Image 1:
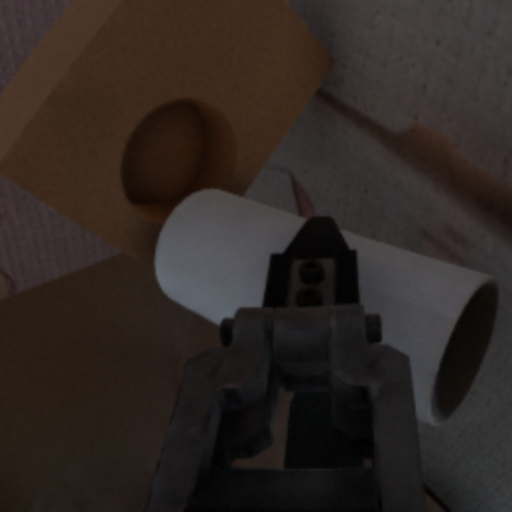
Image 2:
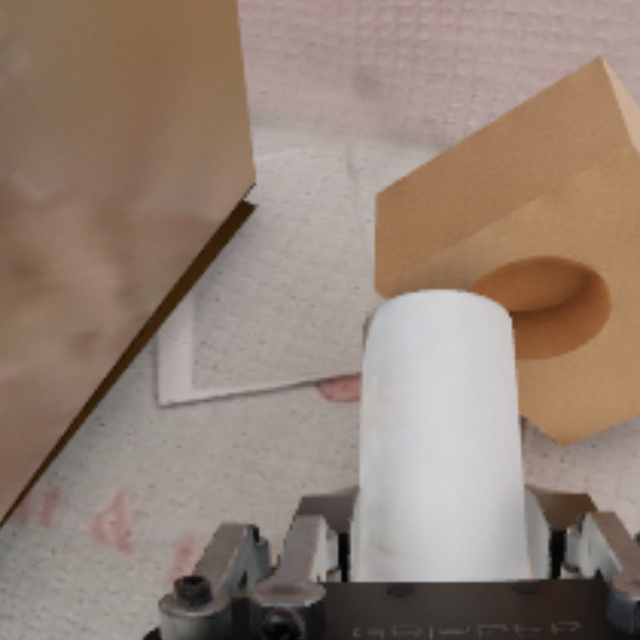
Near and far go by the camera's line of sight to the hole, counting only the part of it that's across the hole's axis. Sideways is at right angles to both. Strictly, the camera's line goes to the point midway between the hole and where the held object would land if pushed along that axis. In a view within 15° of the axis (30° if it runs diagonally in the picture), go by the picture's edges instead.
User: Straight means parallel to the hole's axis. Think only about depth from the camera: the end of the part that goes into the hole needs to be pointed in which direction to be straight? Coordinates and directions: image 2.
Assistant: Away from the camera
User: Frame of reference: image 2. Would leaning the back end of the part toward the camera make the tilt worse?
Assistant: No
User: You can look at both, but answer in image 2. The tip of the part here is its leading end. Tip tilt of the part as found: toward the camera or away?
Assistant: As found, the tip is tilted 12° toward the camera.
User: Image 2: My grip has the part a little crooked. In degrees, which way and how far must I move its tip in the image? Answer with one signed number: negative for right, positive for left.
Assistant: 2°
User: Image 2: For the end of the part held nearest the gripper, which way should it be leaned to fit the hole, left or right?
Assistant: right
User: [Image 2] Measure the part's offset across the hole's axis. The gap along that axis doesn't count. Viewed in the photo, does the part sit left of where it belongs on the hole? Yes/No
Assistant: Yes
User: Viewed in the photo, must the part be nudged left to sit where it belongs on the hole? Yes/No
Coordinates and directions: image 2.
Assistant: No
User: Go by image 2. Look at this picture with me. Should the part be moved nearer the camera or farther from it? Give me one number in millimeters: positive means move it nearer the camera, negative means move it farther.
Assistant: -5.6 mm
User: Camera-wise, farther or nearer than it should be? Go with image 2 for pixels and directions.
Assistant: Nearer
